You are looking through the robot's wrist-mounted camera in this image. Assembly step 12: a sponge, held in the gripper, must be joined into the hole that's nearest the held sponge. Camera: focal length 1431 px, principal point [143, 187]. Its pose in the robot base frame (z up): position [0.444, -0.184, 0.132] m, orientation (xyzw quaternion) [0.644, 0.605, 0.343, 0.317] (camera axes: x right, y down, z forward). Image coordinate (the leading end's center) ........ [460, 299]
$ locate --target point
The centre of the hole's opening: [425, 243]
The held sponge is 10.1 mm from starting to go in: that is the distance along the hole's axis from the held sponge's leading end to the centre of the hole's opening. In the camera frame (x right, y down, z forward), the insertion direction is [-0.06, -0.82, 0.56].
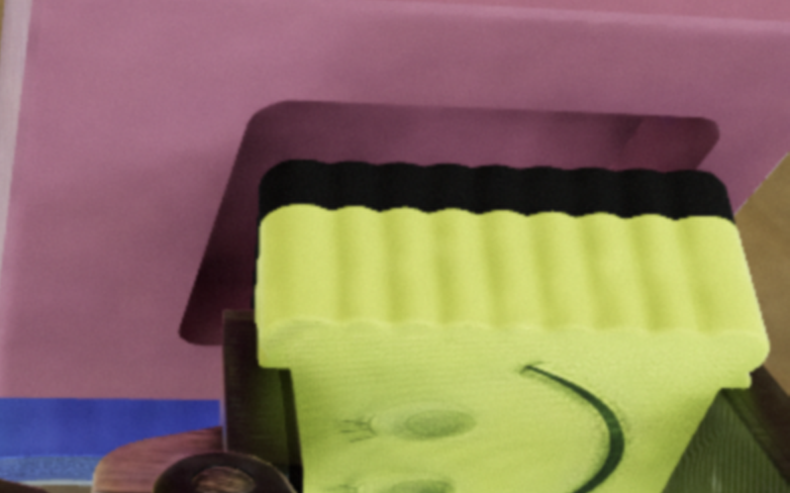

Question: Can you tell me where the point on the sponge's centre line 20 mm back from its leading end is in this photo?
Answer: [477, 444]
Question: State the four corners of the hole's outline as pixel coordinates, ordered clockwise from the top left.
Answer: [255, 98], [736, 118], [552, 351], [173, 345]
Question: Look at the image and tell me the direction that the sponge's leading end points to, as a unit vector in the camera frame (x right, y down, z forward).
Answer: [0.05, -0.76, 0.64]
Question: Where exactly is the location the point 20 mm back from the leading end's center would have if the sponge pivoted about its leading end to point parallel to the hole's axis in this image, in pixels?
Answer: [492, 452]
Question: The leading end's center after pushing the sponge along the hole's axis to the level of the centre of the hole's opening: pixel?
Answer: [445, 229]
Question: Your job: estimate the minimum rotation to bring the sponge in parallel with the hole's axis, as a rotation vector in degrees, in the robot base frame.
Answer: [-6, 6, 0]
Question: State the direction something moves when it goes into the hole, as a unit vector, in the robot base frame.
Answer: [0.00, 0.00, -1.00]
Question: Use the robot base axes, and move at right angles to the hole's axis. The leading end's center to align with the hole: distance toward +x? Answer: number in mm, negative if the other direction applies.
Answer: 3.2
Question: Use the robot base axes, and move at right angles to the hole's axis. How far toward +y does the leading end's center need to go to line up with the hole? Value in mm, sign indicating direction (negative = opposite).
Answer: -2.1
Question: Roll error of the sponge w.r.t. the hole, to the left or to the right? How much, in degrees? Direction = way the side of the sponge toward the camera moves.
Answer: left, 9 degrees
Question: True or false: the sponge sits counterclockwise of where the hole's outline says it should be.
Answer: True.
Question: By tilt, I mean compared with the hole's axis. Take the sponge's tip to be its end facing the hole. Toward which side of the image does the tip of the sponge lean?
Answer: Right
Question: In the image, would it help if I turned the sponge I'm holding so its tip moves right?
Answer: No
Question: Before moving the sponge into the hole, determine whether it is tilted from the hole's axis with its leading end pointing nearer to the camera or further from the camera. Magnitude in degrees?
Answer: further, 7 degrees
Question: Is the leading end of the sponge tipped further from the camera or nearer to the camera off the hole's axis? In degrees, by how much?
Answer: further, 7 degrees
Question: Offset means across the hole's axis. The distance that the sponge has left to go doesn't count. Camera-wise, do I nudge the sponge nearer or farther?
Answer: farther
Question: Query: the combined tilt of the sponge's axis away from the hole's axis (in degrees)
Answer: 8 degrees
